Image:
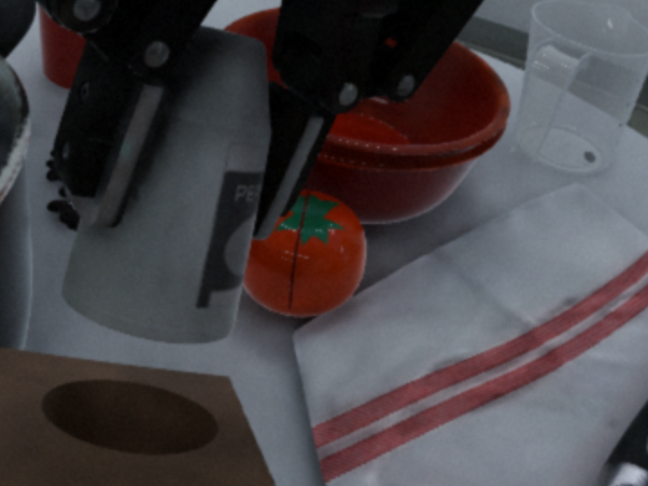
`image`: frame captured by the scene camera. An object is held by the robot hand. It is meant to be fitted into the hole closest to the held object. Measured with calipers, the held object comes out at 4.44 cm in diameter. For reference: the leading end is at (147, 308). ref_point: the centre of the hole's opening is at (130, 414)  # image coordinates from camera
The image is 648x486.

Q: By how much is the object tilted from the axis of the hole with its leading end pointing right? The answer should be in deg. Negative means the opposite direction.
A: -4

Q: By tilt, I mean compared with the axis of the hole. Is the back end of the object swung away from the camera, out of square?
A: No

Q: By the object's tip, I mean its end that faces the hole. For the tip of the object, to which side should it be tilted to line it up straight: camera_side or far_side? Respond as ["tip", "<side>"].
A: ["tip", "camera_side"]

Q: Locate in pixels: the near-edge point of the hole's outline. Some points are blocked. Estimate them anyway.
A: (123, 452)

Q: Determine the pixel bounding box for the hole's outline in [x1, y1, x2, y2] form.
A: [41, 380, 217, 454]

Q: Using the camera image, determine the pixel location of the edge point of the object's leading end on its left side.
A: (62, 288)

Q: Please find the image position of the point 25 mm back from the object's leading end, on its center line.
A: (169, 213)

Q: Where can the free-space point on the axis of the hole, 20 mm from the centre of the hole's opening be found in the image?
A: (142, 343)

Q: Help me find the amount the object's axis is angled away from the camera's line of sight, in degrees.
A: 71

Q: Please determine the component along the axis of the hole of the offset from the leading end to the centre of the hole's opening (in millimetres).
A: 29

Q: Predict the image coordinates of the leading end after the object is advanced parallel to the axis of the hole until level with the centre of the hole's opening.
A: (130, 413)
